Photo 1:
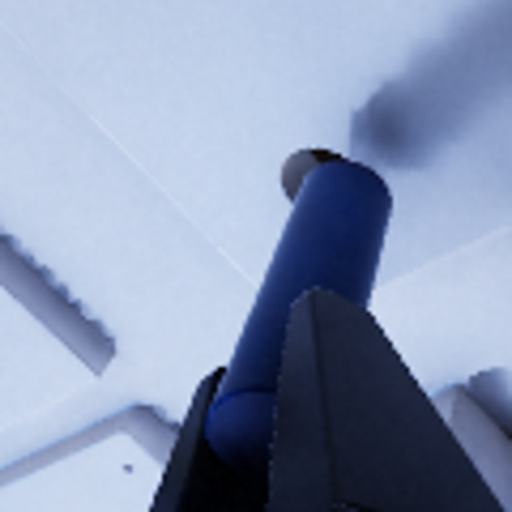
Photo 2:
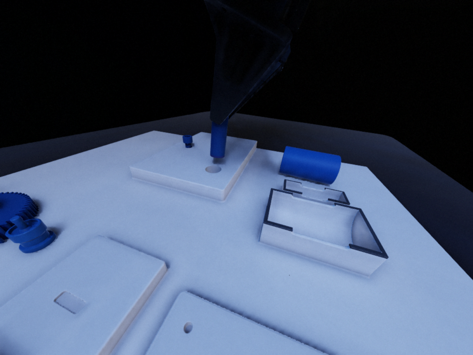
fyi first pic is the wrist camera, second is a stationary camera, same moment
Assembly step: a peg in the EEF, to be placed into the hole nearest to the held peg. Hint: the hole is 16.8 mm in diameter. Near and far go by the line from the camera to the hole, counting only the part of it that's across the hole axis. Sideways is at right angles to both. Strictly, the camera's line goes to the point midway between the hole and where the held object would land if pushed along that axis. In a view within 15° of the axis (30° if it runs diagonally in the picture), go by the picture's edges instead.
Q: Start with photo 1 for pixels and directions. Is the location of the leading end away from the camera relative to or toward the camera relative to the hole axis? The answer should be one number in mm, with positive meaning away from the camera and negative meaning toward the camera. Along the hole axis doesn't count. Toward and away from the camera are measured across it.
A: -9.8

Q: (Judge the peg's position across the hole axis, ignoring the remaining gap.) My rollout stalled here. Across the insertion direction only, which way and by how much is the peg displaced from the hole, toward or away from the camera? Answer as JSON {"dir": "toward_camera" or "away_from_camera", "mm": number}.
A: {"dir": "toward_camera", "mm": 9.8}

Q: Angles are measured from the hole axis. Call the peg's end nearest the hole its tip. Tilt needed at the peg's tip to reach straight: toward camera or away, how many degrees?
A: Toward, 7°

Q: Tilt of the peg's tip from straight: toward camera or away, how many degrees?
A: Away, 7°

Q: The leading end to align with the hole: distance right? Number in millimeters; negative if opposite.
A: -4.7

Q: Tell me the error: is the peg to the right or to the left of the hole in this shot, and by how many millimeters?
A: To the right, 4.7 millimeters

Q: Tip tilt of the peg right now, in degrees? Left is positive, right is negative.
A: +5°

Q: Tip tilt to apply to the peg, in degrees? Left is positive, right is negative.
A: -5°
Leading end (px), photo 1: [346, 198]
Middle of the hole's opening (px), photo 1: [322, 185]
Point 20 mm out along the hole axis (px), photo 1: [283, 260]
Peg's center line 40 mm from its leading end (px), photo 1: [288, 381]
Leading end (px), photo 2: [217, 156]
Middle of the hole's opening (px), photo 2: [213, 169]
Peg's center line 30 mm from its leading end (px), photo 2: [219, 127]
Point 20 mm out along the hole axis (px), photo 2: [212, 151]
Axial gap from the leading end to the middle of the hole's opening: 10.7 mm
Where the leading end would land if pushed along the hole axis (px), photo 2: [217, 164]
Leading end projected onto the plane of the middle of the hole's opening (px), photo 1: [364, 161]

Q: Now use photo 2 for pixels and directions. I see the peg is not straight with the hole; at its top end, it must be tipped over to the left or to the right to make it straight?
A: It must be tipped to the left.

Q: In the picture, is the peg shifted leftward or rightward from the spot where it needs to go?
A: It's shifted rightward.

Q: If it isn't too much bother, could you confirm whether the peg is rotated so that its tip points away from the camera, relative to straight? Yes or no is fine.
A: No
